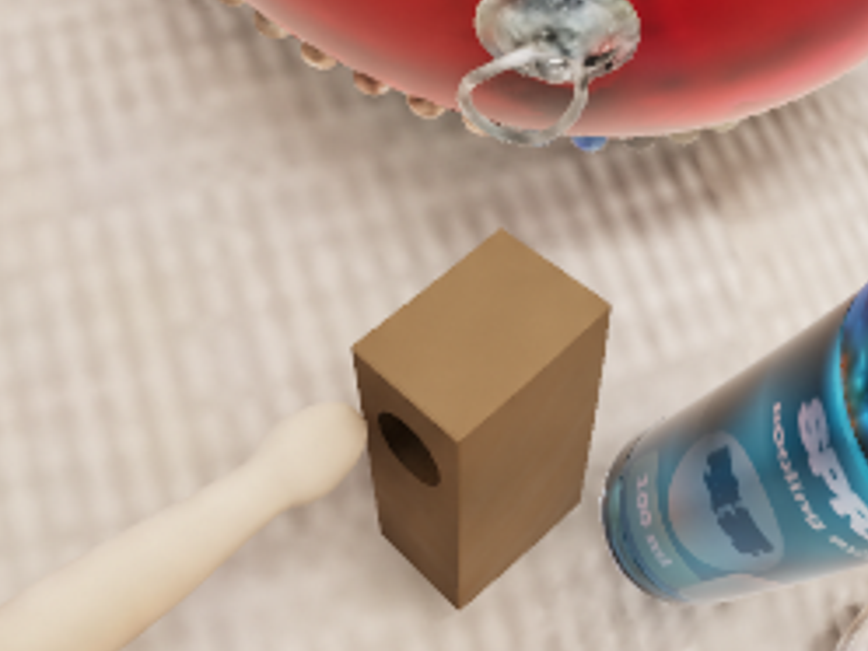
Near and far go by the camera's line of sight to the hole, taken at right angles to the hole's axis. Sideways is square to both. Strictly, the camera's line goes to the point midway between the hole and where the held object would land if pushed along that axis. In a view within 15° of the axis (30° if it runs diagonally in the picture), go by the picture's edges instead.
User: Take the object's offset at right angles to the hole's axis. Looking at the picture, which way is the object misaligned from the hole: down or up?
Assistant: Up

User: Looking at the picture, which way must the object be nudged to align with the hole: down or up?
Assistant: Down

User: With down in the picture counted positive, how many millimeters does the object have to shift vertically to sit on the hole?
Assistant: 9.1 mm
